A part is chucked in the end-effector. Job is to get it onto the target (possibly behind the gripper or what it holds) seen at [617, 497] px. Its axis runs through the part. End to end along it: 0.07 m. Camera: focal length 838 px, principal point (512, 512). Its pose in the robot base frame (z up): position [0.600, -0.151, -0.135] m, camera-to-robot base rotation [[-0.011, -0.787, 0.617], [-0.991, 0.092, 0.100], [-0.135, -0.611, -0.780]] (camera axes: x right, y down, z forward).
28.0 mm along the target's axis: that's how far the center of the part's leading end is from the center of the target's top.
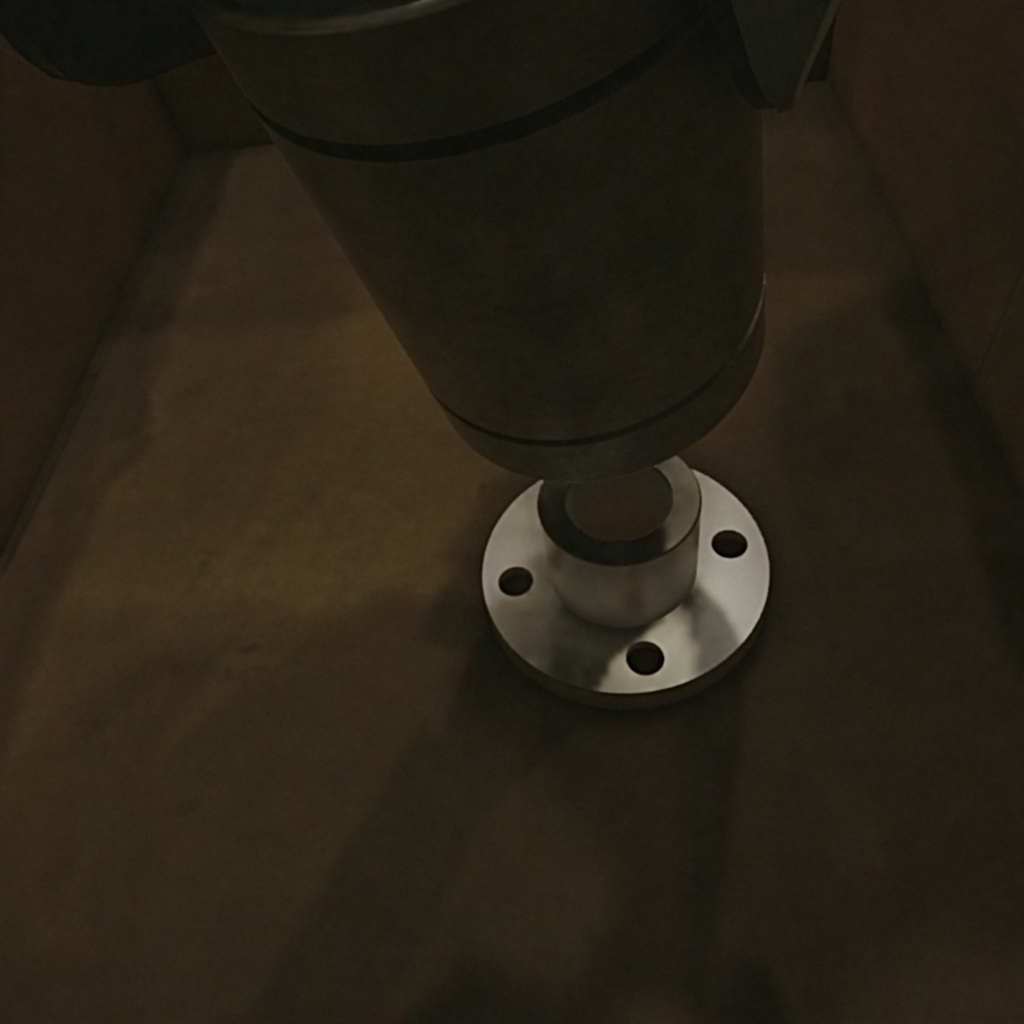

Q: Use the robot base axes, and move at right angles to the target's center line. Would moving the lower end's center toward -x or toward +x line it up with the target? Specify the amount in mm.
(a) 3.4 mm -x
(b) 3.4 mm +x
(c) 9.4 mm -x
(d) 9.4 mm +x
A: c

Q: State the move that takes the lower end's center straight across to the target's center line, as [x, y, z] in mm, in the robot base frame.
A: [-9.4, -2.0, 0.0]

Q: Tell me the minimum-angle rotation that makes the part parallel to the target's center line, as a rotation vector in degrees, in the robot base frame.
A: [8, 10, 0]

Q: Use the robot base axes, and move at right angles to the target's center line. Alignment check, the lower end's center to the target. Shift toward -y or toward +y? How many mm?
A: 2.0 mm -y

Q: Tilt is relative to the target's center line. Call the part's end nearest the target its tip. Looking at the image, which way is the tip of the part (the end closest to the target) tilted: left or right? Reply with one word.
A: right

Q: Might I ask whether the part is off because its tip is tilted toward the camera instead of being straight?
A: No

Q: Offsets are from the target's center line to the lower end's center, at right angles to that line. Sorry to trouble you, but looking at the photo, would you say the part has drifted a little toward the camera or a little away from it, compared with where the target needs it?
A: away

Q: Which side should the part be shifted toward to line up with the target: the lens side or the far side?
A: the lens side

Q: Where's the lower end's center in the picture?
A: (592, 338)

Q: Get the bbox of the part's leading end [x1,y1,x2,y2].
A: [436, 214, 765, 485]

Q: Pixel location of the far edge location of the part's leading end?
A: (581, 219)

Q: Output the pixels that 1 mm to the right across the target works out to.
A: 5.8

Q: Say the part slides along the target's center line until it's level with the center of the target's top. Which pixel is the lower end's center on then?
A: (601, 458)

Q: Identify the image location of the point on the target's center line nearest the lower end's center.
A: (610, 379)

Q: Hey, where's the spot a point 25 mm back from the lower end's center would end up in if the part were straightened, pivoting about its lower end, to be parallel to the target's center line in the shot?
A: (581, 191)
